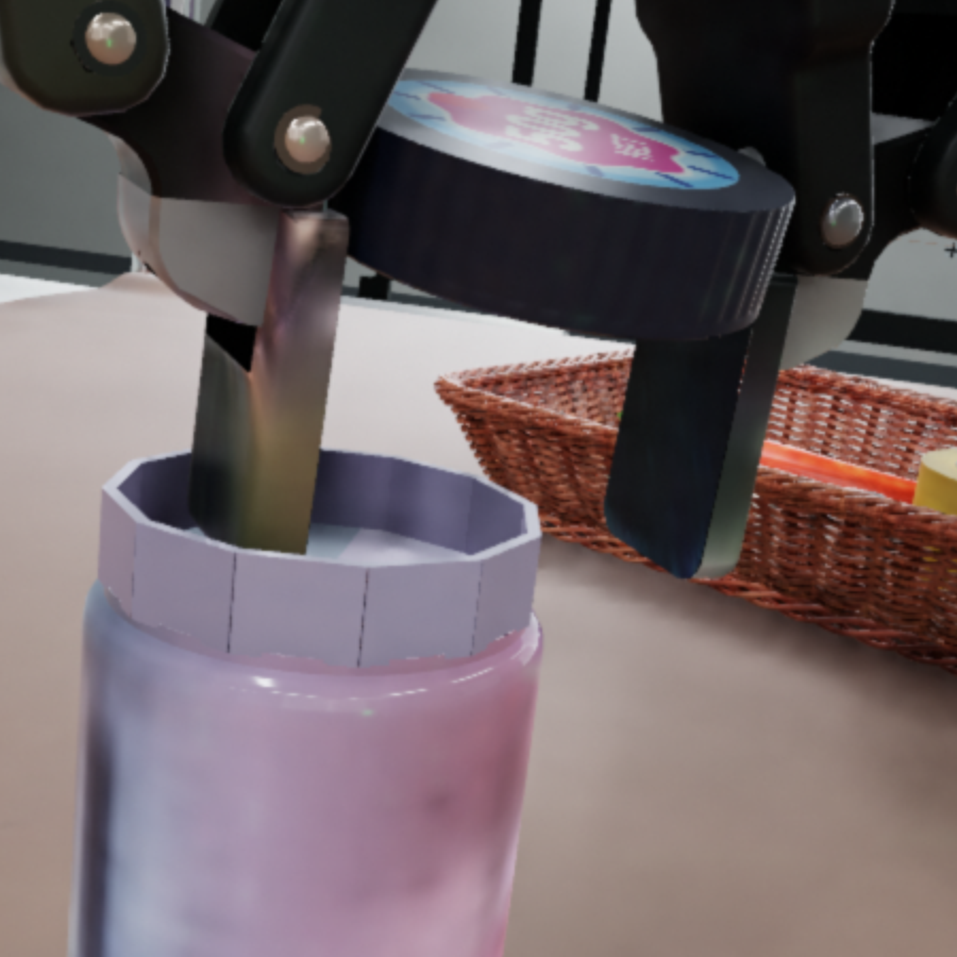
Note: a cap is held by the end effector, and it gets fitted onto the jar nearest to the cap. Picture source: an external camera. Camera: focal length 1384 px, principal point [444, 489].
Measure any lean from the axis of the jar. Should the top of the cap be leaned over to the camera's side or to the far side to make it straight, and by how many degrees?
To the far side, 11.0 degrees.

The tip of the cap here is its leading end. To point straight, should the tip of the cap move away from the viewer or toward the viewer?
toward

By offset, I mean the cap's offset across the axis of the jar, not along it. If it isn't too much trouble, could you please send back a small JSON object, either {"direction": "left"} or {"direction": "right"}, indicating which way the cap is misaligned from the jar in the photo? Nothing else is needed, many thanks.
{"direction": "right"}

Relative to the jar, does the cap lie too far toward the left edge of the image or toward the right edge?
It lies too far toward the right edge.

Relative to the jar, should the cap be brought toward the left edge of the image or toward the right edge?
It should be brought toward the left edge.

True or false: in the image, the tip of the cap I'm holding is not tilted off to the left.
False

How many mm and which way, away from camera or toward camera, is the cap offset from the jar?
15.7 mm away from the camera.

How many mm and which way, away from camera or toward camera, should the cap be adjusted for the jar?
15.7 mm toward the camera.

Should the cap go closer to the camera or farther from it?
Closer
